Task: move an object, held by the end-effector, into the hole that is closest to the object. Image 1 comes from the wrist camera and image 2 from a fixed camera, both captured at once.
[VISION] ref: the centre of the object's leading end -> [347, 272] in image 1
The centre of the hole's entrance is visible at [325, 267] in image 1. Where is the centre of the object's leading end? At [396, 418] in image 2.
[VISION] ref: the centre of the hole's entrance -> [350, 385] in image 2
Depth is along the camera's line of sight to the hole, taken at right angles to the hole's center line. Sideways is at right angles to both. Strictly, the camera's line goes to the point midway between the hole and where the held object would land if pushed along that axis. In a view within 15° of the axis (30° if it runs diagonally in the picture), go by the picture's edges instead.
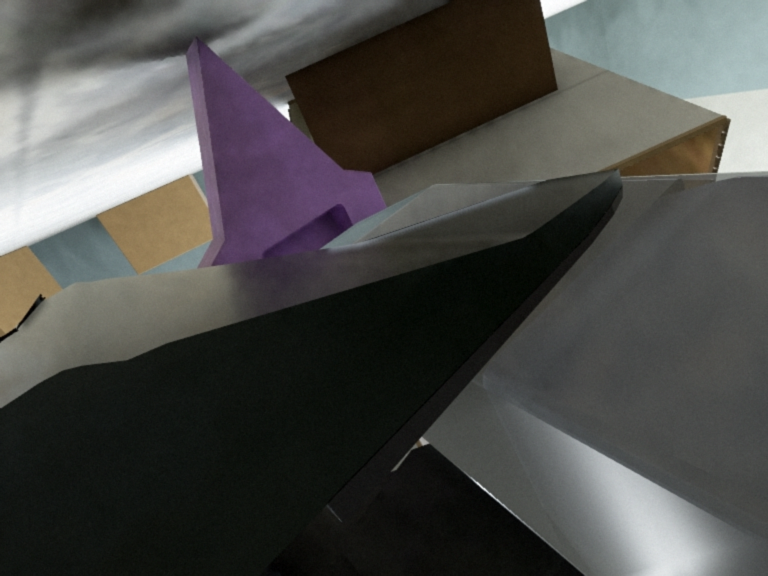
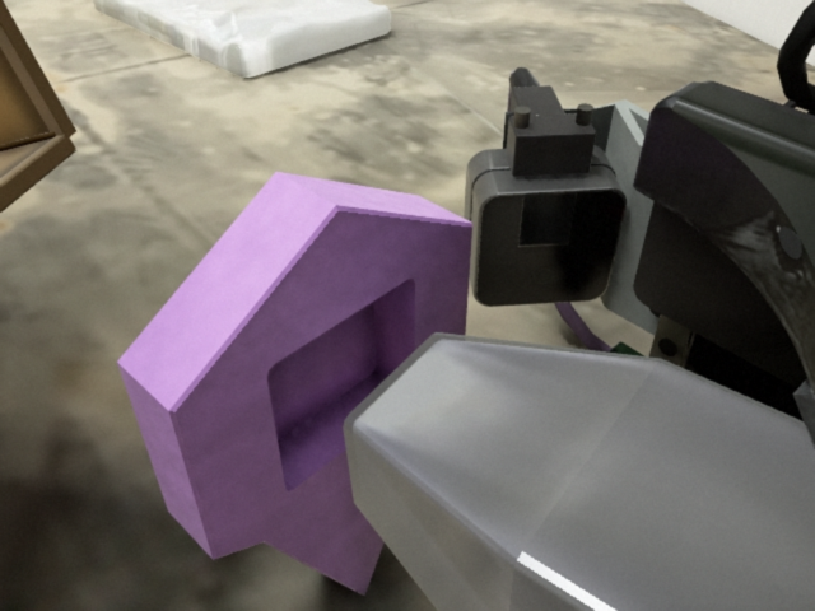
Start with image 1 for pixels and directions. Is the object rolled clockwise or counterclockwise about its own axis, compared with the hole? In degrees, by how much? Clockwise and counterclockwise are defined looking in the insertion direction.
Counterclockwise, 3°
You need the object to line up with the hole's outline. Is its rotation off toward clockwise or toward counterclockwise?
It's off toward counterclockwise.
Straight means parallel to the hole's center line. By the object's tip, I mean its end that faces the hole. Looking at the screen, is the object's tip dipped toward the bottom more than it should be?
No
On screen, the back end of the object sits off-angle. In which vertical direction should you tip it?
Up
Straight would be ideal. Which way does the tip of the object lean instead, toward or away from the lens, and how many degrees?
Away from the lens, 4°
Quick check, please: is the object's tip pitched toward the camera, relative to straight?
No
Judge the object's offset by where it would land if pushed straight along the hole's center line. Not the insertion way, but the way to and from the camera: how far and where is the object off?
2 mm too far from the camera
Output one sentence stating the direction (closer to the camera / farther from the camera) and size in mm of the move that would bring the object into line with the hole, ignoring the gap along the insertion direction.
Move it 2 mm closer to the camera.
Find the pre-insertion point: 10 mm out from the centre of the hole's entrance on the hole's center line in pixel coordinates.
[337, 269]
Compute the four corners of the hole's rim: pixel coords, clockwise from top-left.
[259, 253], [341, 201], [379, 278], [309, 333]
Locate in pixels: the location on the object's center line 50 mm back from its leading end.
[422, 300]
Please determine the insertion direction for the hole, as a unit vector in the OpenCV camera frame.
[-0.59, -0.12, 0.80]
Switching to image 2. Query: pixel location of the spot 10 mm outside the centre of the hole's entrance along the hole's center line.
[381, 409]
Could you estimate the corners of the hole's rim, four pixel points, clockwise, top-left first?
[265, 369], [415, 274], [414, 397], [286, 494]
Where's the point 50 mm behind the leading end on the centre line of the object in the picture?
[615, 547]
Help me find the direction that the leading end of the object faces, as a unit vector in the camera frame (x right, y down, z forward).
[-0.79, -0.39, 0.47]
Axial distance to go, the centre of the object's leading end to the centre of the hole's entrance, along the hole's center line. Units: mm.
15 mm
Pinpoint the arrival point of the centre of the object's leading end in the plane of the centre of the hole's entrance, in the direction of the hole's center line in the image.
[347, 382]
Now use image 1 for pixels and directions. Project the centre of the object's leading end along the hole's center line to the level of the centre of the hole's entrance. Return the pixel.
[329, 269]
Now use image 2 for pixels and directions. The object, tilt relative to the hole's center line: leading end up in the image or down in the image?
Down
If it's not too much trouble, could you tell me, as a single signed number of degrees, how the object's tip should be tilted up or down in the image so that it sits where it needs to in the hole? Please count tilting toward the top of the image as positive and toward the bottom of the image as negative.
+6°
